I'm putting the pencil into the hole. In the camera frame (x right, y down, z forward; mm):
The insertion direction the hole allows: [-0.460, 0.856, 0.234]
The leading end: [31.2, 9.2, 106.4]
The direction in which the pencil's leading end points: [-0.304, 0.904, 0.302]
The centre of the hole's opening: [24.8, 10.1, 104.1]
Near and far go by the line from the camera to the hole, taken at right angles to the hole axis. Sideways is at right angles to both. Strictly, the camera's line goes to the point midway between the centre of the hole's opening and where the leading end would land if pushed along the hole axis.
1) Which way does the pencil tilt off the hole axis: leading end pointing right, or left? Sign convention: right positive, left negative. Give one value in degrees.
+8
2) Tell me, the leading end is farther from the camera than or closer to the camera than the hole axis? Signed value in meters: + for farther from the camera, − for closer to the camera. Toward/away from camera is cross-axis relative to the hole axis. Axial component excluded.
+0.0044
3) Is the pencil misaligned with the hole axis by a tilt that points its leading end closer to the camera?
No
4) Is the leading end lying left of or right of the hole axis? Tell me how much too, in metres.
Right, 0.0041 m
